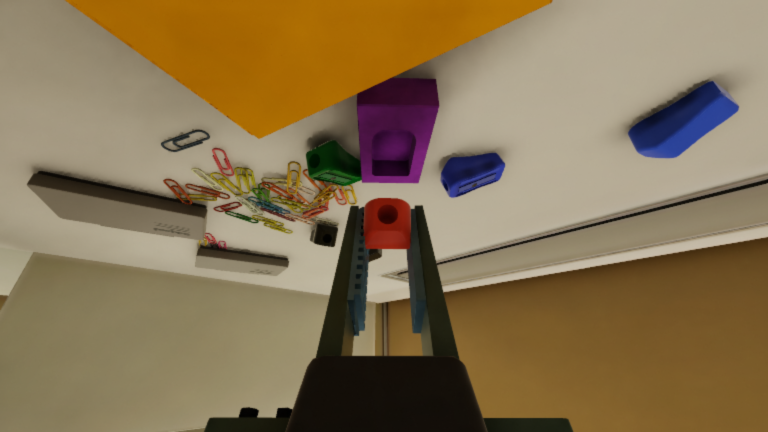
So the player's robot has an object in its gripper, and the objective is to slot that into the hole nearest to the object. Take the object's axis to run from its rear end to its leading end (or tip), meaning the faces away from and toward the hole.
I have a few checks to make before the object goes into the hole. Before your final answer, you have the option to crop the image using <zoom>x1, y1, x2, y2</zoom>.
<zoom>280, 70, 480, 270</zoom>
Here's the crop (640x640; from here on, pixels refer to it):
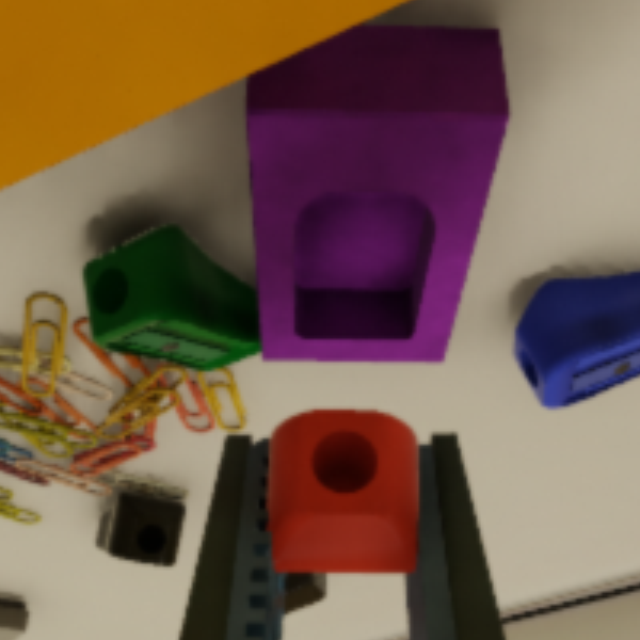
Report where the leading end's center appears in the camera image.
(342,457)
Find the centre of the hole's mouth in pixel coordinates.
(360,274)
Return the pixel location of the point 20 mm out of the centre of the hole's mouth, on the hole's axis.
(362,382)
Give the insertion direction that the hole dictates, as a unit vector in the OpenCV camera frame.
[-0.01, -0.90, 0.44]
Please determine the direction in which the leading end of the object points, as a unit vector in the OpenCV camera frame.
[0.02, -0.95, 0.33]
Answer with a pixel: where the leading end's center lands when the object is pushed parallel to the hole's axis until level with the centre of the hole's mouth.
(340,267)
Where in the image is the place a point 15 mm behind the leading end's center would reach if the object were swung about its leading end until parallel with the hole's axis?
(343,557)
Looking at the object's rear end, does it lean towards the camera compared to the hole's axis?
No
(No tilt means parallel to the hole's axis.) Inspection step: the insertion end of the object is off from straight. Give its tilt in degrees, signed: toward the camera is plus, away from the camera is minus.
7.0°
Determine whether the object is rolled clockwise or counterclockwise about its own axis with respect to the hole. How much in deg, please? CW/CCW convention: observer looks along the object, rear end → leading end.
Counterclockwise, 1.4°
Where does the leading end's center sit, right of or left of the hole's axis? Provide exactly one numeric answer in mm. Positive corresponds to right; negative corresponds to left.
-3.1
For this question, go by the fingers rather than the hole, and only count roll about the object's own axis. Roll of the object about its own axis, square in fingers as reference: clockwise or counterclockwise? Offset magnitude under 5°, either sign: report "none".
none
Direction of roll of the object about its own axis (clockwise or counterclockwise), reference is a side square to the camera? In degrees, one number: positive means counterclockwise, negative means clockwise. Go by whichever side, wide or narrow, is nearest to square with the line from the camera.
-0.9
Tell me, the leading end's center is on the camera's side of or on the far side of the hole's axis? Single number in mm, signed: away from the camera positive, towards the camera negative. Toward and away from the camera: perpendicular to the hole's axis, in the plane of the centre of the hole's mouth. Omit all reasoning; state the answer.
-1.9
